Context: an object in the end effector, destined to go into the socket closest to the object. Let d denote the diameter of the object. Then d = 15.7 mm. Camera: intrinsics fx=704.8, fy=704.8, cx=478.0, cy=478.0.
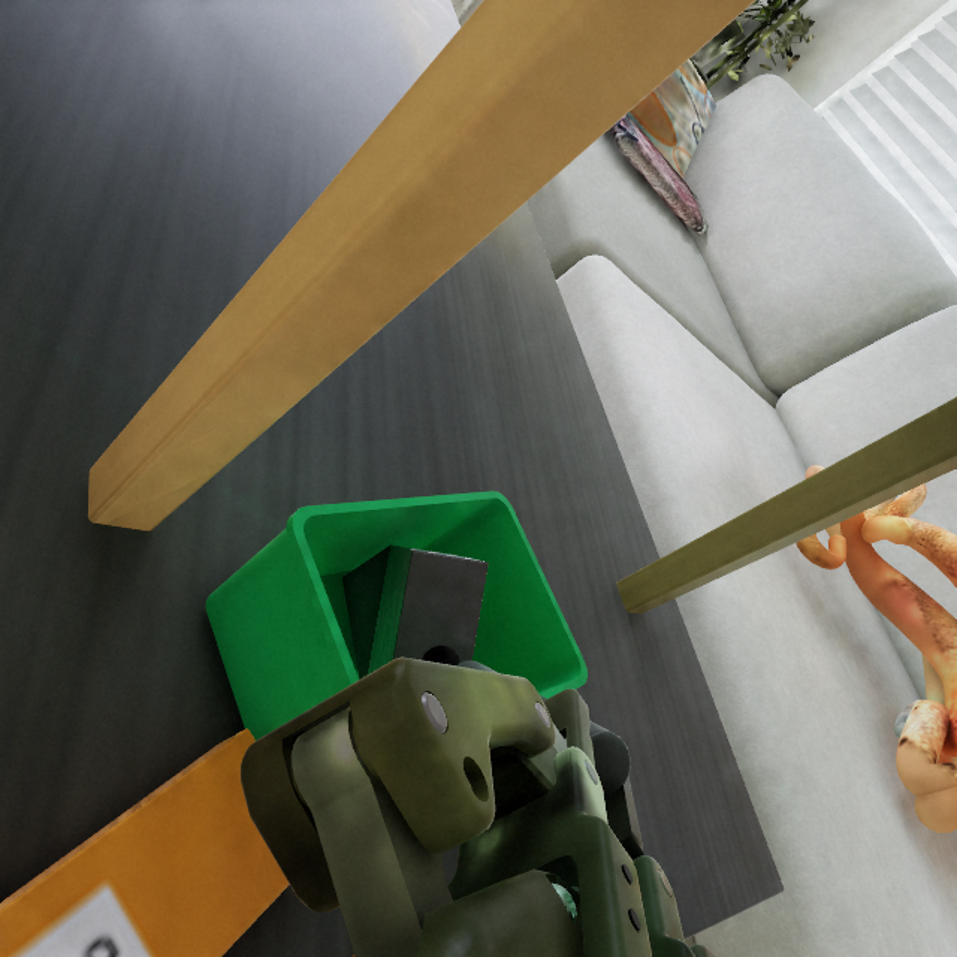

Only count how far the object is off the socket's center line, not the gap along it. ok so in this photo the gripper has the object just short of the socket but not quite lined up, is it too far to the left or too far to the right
too far to the right
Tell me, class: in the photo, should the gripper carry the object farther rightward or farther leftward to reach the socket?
It should carry it farther leftward.
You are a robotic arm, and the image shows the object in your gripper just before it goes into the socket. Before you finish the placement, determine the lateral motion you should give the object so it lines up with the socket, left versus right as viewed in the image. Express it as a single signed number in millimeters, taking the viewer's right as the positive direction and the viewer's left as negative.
-3.7 mm
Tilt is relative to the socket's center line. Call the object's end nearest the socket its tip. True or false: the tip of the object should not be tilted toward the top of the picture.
False
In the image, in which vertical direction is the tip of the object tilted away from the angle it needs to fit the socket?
Down
